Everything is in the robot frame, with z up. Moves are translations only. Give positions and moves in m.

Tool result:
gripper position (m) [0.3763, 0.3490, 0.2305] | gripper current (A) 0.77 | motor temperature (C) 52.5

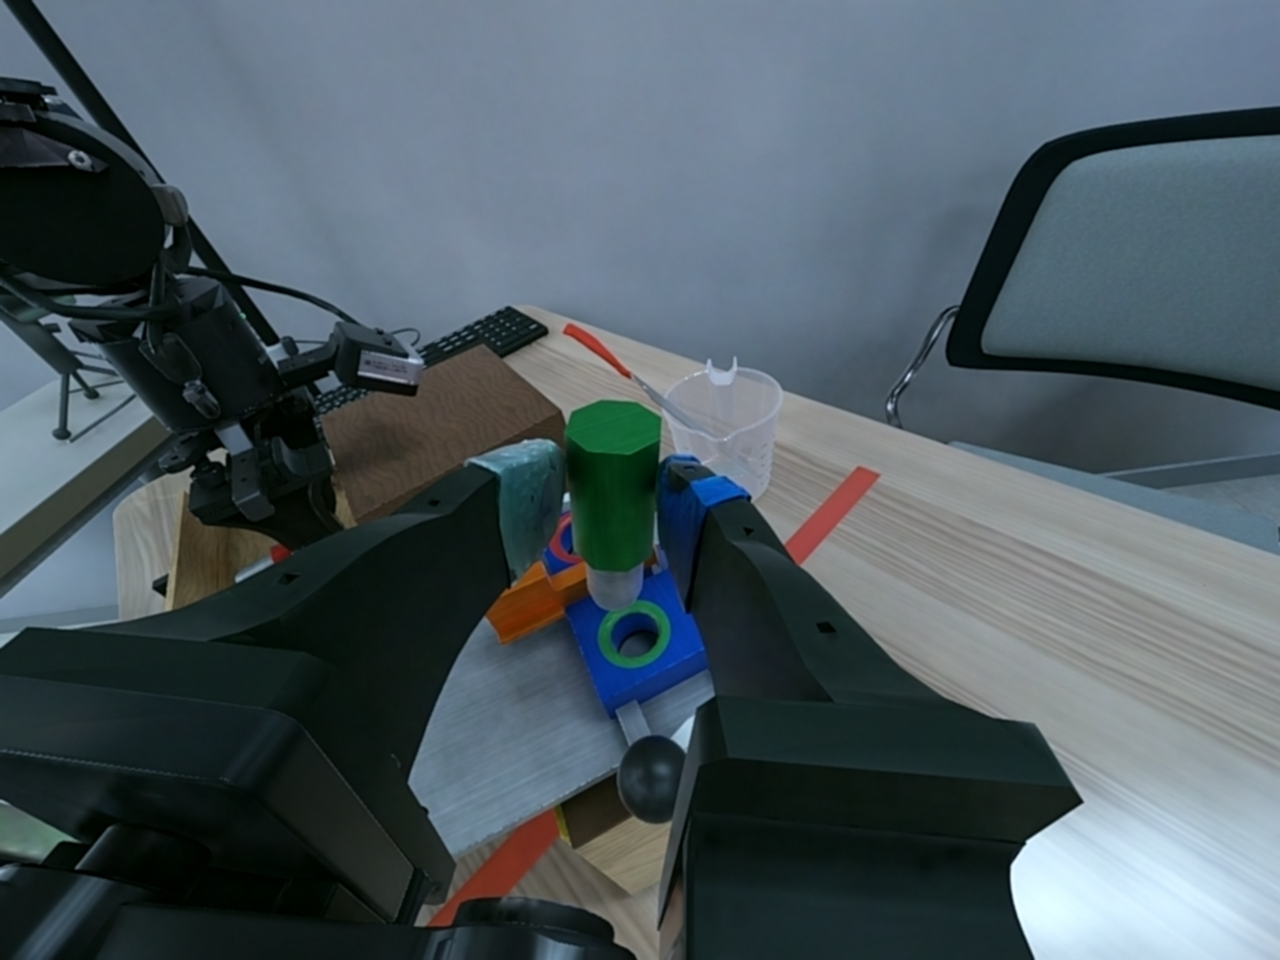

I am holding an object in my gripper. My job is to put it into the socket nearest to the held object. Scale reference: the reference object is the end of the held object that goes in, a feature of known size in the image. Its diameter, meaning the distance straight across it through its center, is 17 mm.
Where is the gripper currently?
[0.3763, 0.3490, 0.2305]
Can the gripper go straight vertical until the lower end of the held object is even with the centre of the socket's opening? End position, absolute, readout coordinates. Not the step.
[0.3763, 0.3490, 0.1983]
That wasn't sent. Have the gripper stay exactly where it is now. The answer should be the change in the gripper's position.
[0.0000, 0.0000, 0.0000]
